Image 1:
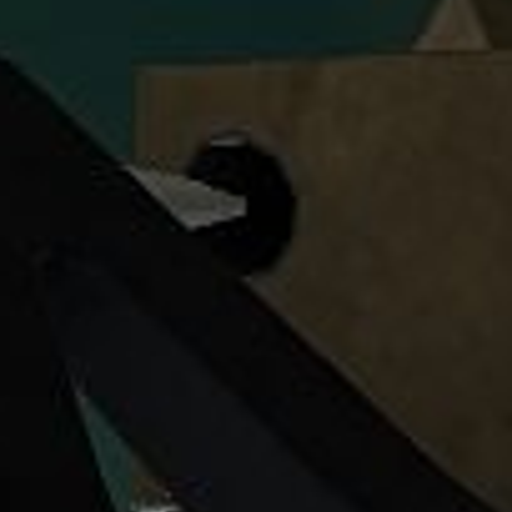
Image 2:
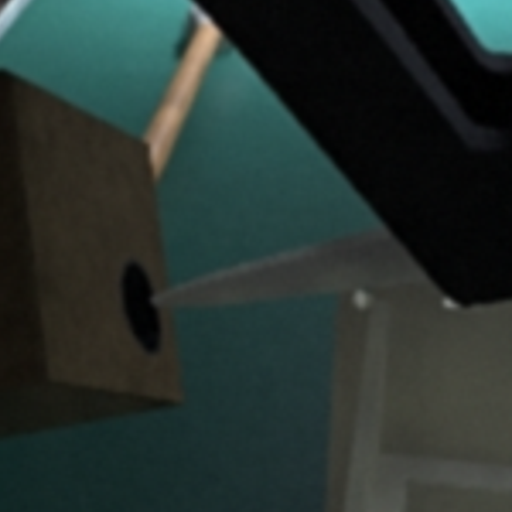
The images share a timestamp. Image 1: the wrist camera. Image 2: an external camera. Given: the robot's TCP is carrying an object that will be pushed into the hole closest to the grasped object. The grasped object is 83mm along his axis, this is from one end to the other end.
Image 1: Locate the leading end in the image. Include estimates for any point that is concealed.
(240, 206)
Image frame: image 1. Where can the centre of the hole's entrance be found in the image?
(236, 205)
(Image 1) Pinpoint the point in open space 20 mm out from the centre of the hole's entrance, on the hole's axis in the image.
(46, 199)
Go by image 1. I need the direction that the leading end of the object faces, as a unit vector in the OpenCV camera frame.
[0.50, 0.19, 0.84]
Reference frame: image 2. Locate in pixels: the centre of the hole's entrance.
(142, 308)
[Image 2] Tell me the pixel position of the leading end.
(153, 301)
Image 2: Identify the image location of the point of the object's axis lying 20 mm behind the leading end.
(349, 262)
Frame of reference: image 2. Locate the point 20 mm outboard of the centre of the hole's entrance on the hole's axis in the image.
(332, 266)
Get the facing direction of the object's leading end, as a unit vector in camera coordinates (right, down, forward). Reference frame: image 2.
[-0.88, 0.13, 0.46]
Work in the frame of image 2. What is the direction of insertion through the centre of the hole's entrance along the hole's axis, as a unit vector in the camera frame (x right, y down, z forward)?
[-0.86, 0.15, 0.49]
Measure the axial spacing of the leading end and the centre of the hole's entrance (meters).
0.0019 m
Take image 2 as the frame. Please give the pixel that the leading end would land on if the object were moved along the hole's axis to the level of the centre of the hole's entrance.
(135, 305)
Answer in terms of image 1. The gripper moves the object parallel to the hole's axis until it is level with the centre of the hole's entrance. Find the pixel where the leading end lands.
(256, 207)
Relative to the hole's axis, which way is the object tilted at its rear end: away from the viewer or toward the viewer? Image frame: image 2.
Away
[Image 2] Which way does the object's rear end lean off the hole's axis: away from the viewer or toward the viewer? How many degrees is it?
Away, 2°
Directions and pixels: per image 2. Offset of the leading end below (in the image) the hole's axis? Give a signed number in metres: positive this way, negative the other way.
-0.0005
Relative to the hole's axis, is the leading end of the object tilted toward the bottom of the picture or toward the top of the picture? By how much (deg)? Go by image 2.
Up, 1°
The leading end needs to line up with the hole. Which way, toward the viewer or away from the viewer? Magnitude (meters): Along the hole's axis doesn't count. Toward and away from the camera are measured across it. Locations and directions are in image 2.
Away, 0.0015 m
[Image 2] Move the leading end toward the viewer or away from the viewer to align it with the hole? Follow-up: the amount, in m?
Away, 0.0015 m
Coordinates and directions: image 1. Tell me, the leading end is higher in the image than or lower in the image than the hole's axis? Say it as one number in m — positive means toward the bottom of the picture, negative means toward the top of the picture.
+0.0001
